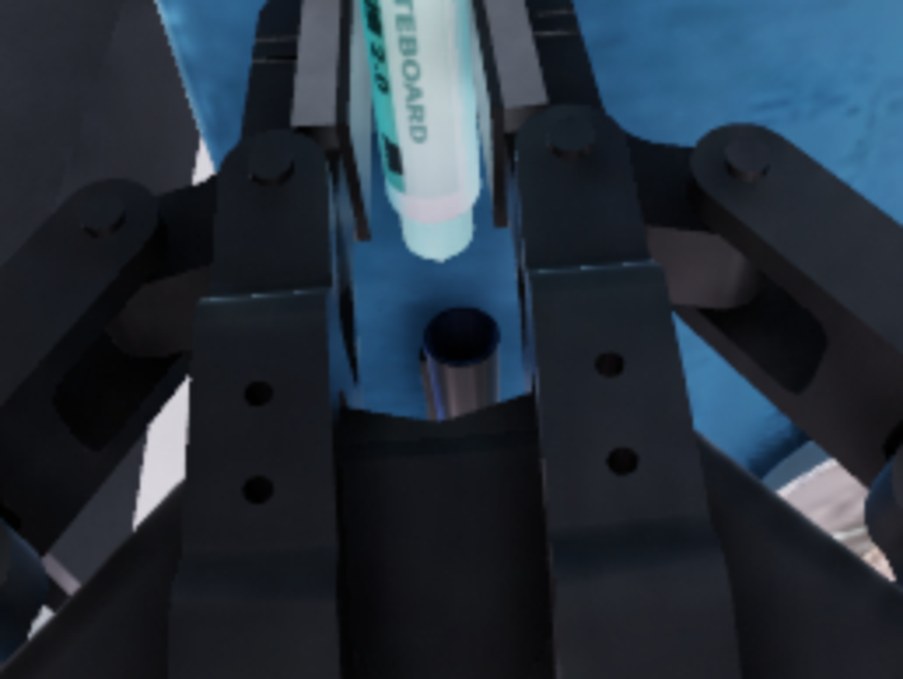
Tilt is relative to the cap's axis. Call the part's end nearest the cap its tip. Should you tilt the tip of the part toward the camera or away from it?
toward
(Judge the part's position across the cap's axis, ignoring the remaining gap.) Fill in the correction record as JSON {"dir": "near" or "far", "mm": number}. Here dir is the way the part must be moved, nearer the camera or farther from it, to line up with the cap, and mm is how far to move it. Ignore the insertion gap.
{"dir": "far", "mm": 6}
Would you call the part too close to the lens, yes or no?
Yes
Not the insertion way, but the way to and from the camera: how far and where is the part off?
6 mm too close to the camera
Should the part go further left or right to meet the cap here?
right
